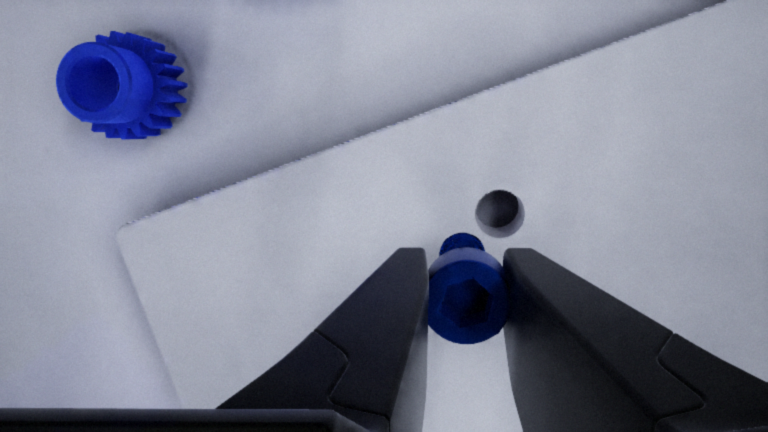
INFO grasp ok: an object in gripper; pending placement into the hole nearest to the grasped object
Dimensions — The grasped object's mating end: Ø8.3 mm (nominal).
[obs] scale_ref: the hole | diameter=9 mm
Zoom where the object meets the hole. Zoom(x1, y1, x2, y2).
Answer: zoom(340, 160, 550, 370)
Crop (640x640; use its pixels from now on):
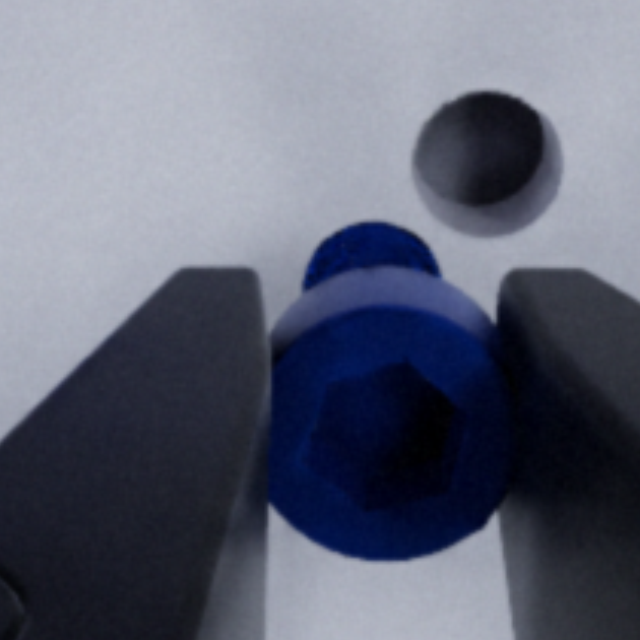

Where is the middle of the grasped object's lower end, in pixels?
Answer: [372, 286]

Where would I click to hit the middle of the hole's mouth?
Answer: [487, 164]

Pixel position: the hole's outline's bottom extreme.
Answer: [485, 236]

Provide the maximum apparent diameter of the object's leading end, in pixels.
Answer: 141 px

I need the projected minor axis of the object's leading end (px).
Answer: 132 px

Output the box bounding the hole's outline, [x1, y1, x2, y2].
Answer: [414, 91, 559, 236]

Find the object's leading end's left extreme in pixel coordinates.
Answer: [302, 285]

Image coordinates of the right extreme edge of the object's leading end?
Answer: [443, 287]

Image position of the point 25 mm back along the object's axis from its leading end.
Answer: [387, 419]

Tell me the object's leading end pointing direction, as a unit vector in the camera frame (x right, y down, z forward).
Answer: [0.08, -0.20, 0.98]

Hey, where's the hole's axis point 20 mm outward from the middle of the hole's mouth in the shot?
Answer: [505, 207]

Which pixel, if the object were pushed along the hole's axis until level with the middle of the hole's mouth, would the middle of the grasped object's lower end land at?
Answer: [373, 258]

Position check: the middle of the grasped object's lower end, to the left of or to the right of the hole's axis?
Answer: Left

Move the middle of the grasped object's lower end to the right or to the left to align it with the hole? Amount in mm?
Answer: Right, 7.1 mm

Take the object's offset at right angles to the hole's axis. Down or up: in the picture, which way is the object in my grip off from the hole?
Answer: down

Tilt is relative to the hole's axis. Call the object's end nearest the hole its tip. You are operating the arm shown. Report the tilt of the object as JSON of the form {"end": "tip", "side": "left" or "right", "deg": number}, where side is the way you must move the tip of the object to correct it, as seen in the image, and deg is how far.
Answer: {"end": "tip", "side": "right", "deg": 2}

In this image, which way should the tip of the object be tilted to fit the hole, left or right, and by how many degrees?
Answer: Right, 2 degrees

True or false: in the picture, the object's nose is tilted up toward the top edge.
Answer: True

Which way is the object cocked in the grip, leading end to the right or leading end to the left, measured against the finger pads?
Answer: Right
